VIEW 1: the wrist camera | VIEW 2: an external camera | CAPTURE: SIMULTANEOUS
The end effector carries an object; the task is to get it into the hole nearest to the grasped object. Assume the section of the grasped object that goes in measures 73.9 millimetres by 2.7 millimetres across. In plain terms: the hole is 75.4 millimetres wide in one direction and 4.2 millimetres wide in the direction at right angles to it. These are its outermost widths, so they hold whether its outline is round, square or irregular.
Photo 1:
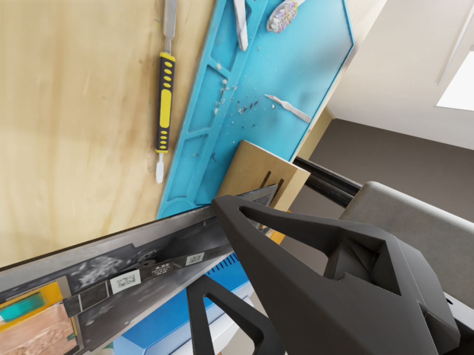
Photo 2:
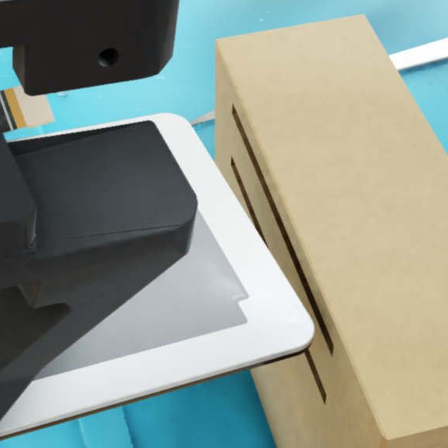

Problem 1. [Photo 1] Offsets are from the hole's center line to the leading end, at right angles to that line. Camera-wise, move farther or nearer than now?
Farther

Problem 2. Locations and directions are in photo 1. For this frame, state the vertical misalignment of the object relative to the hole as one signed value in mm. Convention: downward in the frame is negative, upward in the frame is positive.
-4.9 mm

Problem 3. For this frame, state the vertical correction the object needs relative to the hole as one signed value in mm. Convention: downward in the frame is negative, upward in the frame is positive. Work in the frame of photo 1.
+4.9 mm

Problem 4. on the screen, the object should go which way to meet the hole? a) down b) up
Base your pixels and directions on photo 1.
b

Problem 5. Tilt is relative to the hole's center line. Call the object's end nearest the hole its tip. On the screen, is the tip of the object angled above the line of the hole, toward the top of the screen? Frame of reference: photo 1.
Yes

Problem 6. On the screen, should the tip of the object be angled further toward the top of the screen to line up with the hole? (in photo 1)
No

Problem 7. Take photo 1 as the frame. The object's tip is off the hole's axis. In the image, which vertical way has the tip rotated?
Up
